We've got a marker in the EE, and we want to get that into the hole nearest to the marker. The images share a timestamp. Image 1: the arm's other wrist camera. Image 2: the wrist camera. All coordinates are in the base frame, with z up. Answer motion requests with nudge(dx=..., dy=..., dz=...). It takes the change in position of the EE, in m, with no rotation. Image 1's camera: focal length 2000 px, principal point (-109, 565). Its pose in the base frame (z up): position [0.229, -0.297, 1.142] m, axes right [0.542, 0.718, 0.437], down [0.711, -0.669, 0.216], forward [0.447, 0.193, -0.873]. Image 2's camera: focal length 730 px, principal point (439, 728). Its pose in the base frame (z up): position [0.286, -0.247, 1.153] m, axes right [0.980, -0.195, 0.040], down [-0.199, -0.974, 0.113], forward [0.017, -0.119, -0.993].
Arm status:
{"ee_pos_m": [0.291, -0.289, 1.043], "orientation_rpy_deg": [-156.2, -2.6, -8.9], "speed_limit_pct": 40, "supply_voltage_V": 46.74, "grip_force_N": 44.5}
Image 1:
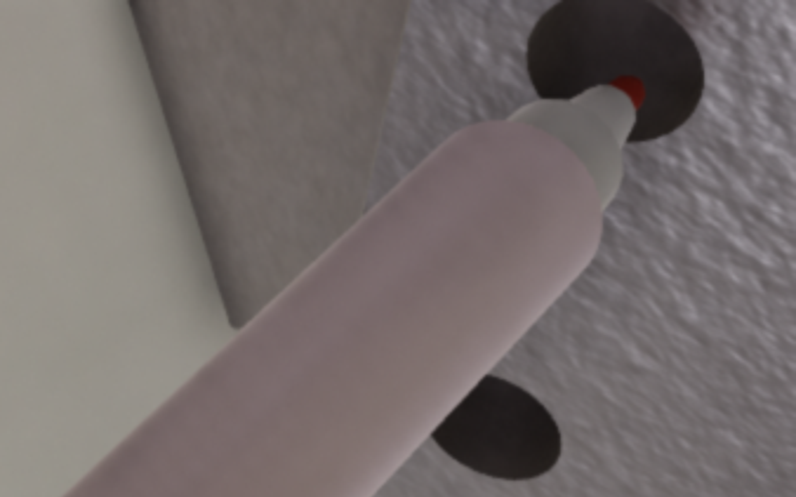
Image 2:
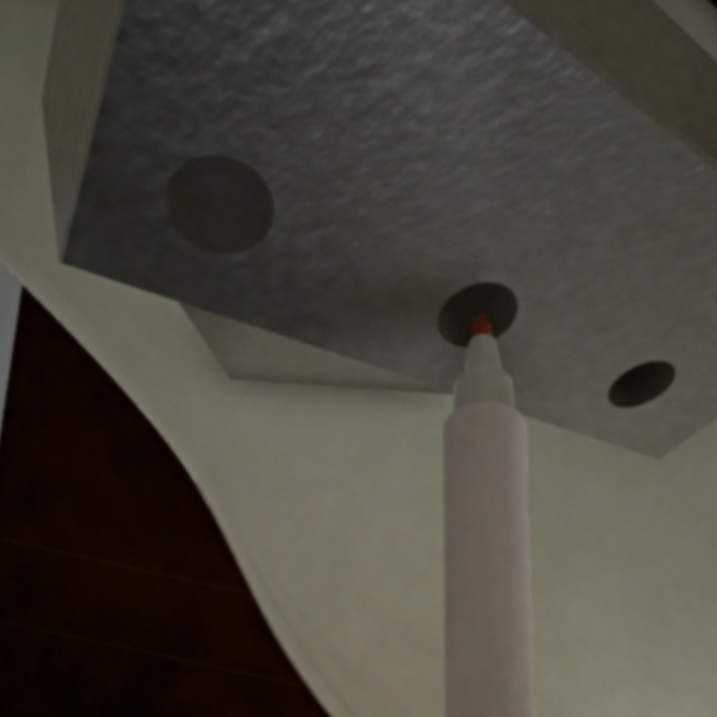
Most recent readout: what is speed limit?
40%
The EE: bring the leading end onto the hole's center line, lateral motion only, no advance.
nudge(dx=0.000, dy=-0.001, dz=-0.003)
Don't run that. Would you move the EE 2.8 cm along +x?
nudge(dx=0.028, dy=0.000, dz=0.000)
